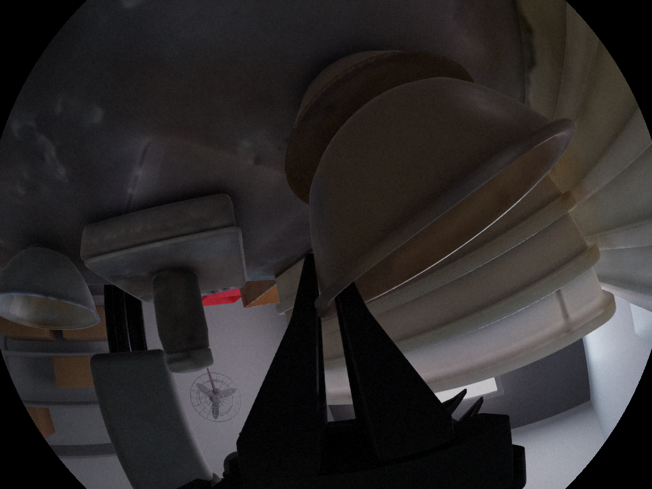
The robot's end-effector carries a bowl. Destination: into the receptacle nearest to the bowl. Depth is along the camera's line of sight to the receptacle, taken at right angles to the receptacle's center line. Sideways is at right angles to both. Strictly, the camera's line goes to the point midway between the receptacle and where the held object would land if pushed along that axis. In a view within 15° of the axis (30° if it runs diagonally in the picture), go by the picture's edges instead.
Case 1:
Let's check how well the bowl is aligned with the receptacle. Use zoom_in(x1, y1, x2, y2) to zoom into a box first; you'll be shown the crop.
zoom_in(160, 0, 560, 400)
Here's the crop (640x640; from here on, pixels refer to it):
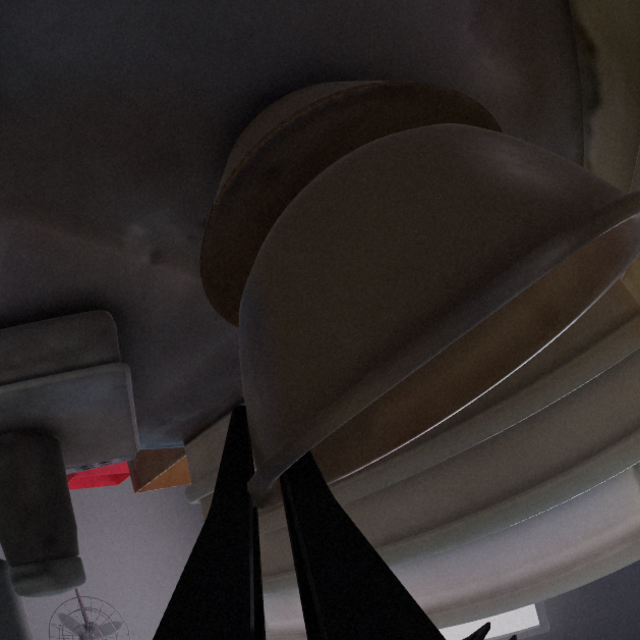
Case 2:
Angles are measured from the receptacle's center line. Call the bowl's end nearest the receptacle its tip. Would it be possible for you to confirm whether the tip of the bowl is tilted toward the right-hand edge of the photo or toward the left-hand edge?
It is tilted toward the left-hand edge.
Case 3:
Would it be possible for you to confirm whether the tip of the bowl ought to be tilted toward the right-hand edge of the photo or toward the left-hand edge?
It ought to be tilted toward the right-hand edge.
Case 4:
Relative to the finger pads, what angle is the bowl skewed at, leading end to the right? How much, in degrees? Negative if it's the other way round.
-19
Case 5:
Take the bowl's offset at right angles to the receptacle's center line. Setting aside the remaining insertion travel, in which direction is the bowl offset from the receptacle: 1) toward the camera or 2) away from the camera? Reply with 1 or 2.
1
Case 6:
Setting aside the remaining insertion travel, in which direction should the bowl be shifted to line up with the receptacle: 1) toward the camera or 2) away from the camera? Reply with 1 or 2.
2
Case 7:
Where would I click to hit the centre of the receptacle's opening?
(371, 237)
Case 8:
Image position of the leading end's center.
(378, 250)
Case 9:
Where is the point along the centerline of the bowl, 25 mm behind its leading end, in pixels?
(420, 303)
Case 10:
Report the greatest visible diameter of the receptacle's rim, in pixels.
329
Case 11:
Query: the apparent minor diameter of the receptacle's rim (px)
207
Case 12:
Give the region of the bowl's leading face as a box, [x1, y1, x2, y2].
[246, 126, 483, 338]
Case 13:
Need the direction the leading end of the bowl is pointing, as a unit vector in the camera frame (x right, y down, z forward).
[-0.44, -0.83, 0.35]
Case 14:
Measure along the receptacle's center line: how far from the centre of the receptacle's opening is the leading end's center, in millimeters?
13.2 mm
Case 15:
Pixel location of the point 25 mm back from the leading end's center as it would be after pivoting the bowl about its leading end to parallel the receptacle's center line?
(413, 307)
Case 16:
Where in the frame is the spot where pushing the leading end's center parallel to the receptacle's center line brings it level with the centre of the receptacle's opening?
(361, 225)
